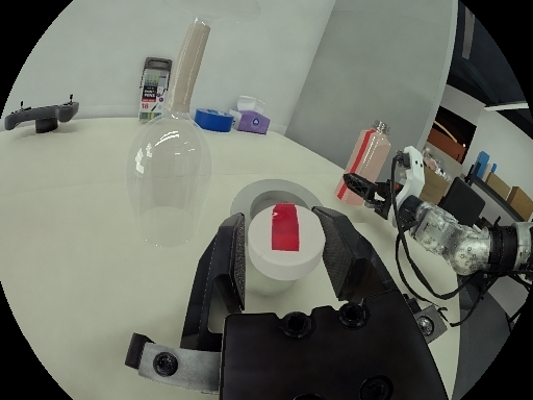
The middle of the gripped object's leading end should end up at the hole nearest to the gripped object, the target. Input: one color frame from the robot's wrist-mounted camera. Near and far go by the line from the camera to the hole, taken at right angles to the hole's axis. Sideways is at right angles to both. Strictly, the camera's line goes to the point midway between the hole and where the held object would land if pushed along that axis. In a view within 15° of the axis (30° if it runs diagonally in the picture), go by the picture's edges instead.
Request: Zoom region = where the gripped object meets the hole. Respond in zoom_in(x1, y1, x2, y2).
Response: zoom_in(160, 120, 420, 380)
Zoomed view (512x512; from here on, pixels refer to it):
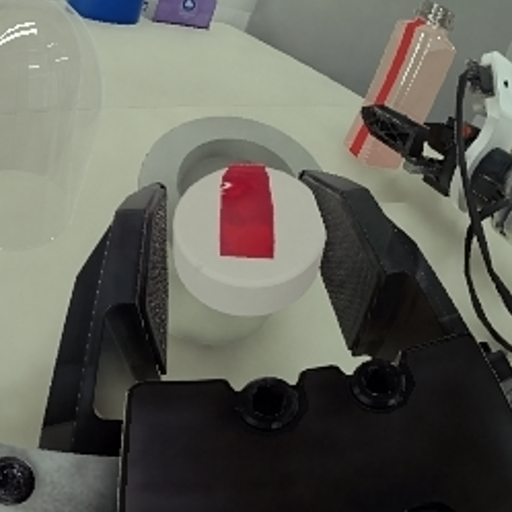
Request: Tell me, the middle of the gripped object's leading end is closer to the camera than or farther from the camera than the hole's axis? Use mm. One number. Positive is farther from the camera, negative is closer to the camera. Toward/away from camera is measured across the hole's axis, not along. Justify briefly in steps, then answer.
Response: Leading end at [248, 249], hole at [239, 183]
Gap along the axis ≈ 6.6 mm
Pushed straight in, it lands at [243, 259]
Its miss has a component of 70.4 px closer to the camera
Scale that way ≈ 2.68 px/mm
Offset = 70.4 / 2.68 = 26.3 mm
Answer: -26.3
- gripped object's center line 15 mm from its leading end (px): [251, 215]
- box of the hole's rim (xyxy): [176, 138, 298, 237]
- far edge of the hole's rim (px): [256, 142]
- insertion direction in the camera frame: [-0.14, 0.65, 0.74]
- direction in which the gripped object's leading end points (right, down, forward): [0.03, 0.74, 0.68]
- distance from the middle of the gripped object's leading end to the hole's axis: 28.0 mm
